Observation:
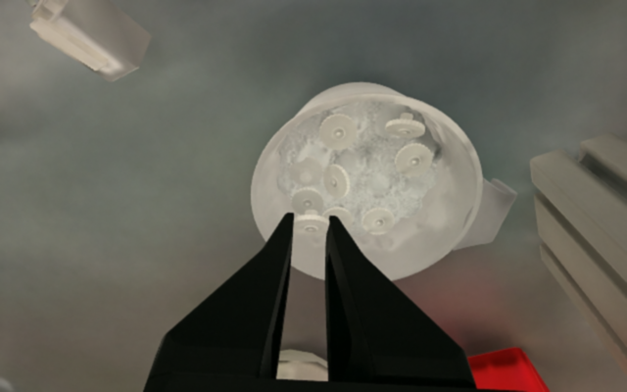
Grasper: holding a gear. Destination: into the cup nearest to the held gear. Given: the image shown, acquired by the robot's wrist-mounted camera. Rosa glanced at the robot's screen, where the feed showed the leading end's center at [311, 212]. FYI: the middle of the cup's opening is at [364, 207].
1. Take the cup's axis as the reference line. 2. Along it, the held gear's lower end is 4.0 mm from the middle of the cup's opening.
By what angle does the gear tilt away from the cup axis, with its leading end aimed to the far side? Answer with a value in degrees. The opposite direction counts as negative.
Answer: -26.0
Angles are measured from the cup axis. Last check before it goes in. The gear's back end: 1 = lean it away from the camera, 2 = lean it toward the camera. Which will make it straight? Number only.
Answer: 2
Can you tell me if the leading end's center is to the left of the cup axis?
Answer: Yes
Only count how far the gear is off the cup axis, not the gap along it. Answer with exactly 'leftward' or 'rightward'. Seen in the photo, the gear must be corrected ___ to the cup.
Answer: rightward
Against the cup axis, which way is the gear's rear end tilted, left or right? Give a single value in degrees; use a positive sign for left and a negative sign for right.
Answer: 2.5
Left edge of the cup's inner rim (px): [257, 211]
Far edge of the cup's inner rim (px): [363, 281]
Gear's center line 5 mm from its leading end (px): [310, 223]
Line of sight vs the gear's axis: 62.6°
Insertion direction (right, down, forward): [0.03, -0.56, 0.83]
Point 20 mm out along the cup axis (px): [369, 239]
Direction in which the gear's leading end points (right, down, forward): [0.04, -0.86, 0.50]
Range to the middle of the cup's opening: 14.5 cm
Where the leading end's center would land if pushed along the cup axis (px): [311, 206]
